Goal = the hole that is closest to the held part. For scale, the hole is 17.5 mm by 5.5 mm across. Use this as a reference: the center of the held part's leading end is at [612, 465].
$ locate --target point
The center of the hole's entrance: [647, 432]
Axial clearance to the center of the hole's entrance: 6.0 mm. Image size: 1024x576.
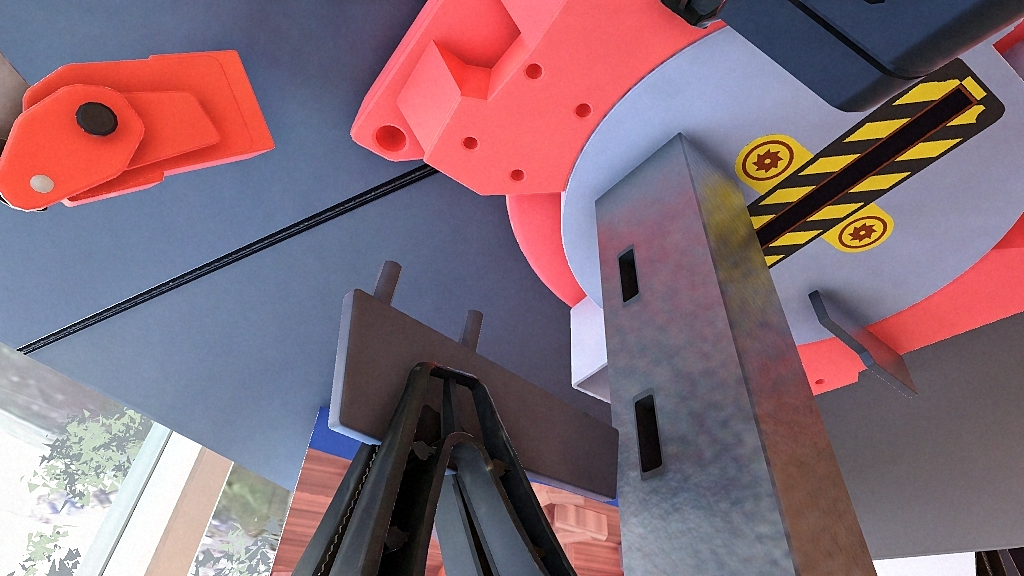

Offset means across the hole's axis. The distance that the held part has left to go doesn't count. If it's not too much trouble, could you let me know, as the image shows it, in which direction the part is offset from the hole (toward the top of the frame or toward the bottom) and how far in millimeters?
Toward the bottom of the frame, 9.8 mm
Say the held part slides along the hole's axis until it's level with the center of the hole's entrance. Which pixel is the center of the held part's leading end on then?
[631, 474]
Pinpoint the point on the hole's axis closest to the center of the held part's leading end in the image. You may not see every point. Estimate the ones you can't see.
[629, 422]
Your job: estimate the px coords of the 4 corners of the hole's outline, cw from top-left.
[634, 402], [652, 393], [662, 465], [642, 473]
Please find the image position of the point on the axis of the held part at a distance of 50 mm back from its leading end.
[419, 374]
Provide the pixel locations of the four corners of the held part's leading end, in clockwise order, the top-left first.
[606, 432], [620, 429], [618, 501], [603, 503]
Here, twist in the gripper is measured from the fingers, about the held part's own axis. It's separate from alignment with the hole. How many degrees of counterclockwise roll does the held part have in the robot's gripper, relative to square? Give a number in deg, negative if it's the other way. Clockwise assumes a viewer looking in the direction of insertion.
-10
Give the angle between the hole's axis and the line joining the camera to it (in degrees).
45°
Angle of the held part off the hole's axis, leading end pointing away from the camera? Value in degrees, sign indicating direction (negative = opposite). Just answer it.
+3
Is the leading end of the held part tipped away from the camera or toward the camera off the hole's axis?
Away
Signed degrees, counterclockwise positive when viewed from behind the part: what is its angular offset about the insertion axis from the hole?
-9
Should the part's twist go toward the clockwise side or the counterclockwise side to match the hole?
counterclockwise
